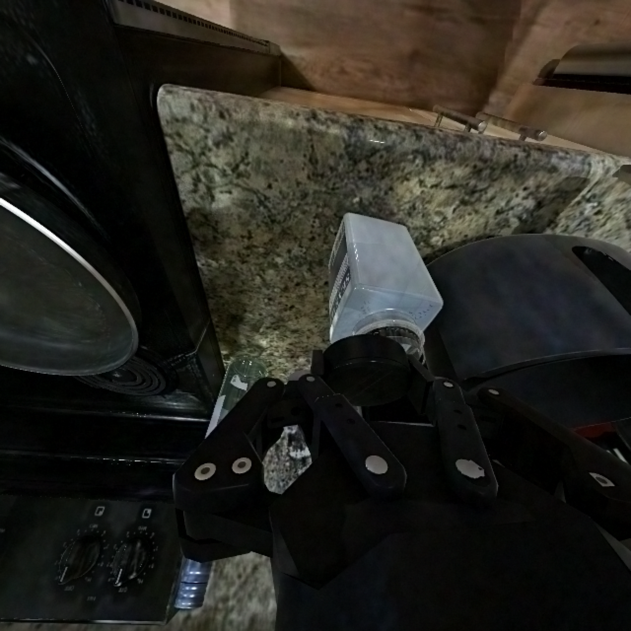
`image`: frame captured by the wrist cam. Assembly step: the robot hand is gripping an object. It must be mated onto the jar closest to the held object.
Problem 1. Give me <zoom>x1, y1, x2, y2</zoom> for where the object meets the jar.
<zoom>220, 210, 470, 460</zoom>
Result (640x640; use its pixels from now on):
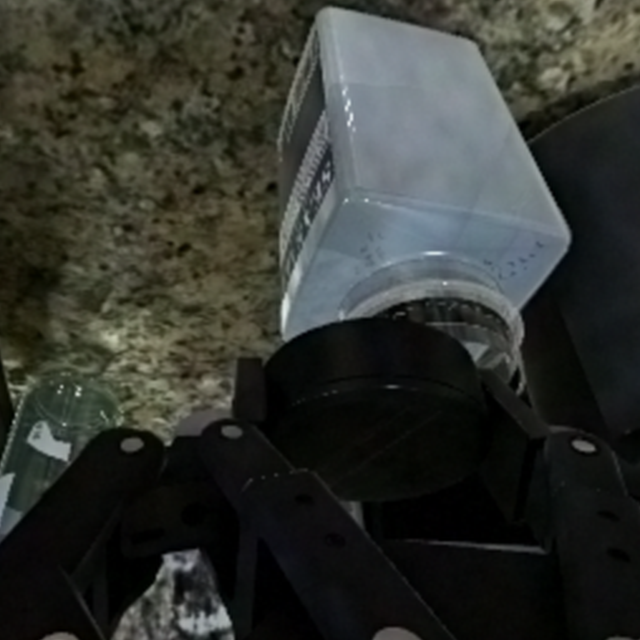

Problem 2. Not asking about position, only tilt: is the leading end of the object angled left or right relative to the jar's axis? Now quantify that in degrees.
0 degrees

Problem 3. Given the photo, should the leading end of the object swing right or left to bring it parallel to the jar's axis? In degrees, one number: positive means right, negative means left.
0

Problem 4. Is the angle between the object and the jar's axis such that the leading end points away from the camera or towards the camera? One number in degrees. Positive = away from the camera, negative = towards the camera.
0

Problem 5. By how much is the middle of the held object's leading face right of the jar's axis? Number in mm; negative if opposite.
-17.9

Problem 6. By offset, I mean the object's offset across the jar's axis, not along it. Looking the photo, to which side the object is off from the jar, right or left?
Left

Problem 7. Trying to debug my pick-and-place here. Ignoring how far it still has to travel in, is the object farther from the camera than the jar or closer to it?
Closer

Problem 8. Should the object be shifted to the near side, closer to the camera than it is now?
No

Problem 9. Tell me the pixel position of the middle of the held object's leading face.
(365, 384)

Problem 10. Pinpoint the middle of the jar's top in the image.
(435, 390)

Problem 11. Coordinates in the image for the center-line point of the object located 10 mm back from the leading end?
(369, 418)

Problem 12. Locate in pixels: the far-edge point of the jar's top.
(440, 433)

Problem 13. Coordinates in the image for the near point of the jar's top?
(429, 338)

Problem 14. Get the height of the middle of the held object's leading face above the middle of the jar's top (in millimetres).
8.7

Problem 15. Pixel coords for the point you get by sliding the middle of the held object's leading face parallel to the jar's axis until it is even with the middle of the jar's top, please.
(361, 357)
